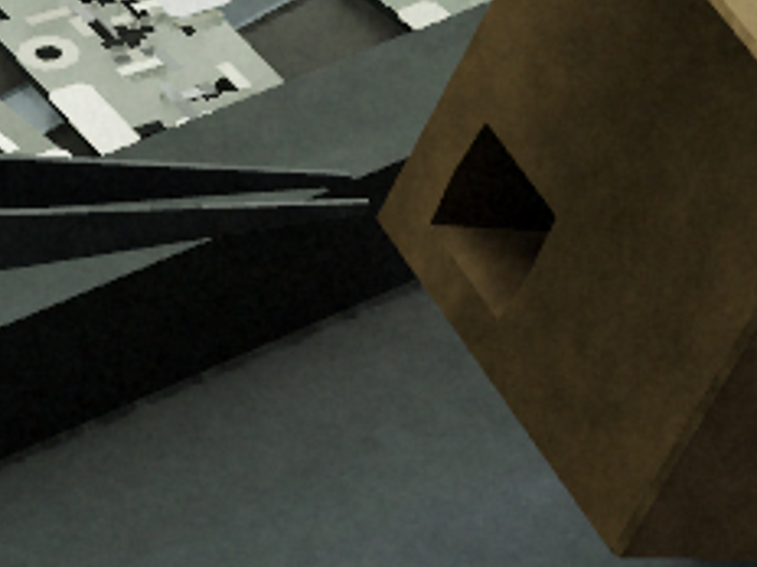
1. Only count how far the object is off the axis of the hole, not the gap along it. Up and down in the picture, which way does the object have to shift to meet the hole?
Down
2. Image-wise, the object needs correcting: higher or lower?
Lower
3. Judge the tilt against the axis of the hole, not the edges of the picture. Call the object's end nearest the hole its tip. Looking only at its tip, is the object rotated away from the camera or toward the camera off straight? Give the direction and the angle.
Toward the camera, 4°
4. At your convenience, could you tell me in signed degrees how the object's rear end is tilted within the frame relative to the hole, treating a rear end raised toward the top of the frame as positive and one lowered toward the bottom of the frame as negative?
-5°
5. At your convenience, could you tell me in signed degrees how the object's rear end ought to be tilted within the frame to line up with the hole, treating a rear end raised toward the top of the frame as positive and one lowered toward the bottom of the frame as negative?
+5°
